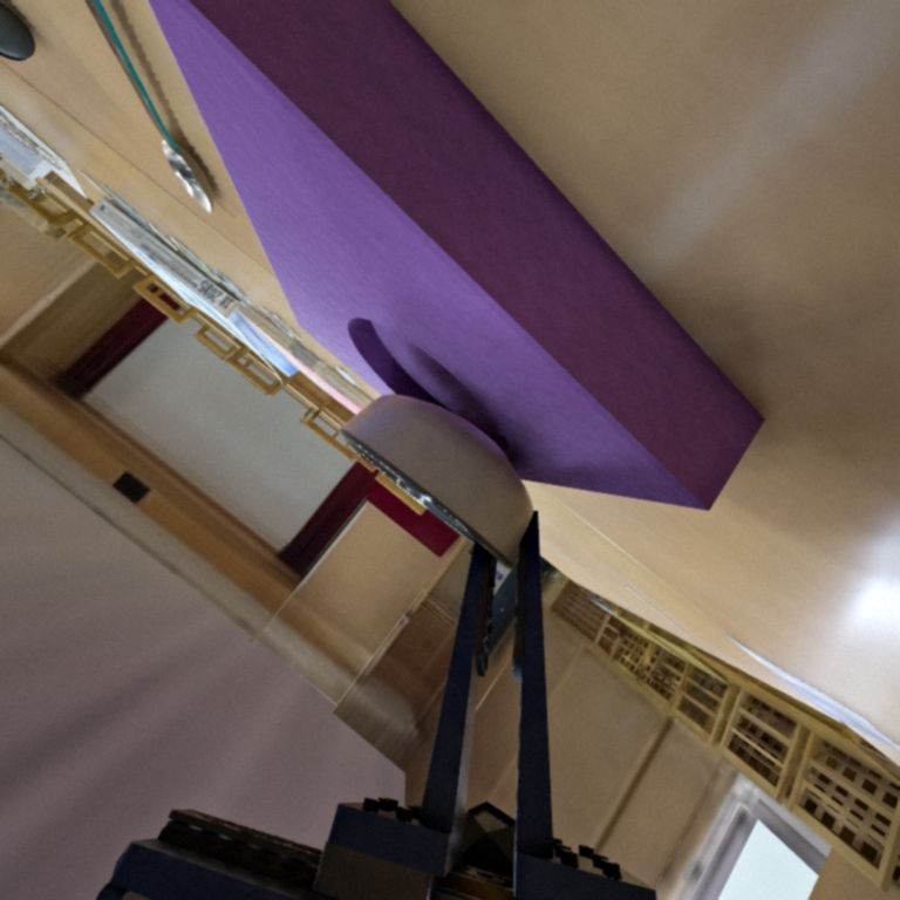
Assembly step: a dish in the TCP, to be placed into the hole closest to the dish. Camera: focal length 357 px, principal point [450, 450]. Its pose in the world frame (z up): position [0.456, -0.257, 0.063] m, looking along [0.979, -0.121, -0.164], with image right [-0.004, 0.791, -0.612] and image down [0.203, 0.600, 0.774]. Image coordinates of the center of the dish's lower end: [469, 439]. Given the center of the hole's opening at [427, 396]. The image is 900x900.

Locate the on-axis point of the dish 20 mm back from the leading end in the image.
[441, 474]
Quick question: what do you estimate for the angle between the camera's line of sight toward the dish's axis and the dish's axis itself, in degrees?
75.9
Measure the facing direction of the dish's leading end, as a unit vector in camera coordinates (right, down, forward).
[0.61, -0.77, 0.19]
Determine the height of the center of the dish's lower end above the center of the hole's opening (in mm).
1.6
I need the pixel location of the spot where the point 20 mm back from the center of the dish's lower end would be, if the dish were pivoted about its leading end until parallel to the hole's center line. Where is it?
[441, 474]
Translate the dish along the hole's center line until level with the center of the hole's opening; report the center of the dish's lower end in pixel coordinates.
[471, 436]
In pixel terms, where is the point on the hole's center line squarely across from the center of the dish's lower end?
[424, 399]
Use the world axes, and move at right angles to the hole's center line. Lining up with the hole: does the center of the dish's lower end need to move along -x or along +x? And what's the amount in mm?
10.2 mm -x
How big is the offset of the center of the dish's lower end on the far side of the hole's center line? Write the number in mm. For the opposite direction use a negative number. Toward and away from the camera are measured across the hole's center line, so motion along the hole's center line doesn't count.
5.6
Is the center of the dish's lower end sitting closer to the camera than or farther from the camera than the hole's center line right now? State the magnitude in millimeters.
5.6 mm farther
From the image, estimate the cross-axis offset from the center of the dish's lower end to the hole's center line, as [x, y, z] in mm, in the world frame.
[-10.2, -24.2, 0.0]
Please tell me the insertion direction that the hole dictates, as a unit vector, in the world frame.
[0.00, 0.00, -1.00]
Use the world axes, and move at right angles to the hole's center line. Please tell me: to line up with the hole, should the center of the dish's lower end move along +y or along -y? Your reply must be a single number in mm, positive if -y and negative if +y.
24.2
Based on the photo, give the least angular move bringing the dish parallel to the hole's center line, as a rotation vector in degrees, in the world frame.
[0, 1, 0]
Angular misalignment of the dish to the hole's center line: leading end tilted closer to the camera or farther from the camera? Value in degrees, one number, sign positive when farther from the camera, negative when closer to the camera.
1.4
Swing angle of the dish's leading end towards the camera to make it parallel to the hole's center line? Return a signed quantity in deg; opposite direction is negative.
1.4
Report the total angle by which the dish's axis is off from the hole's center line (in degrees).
1.4
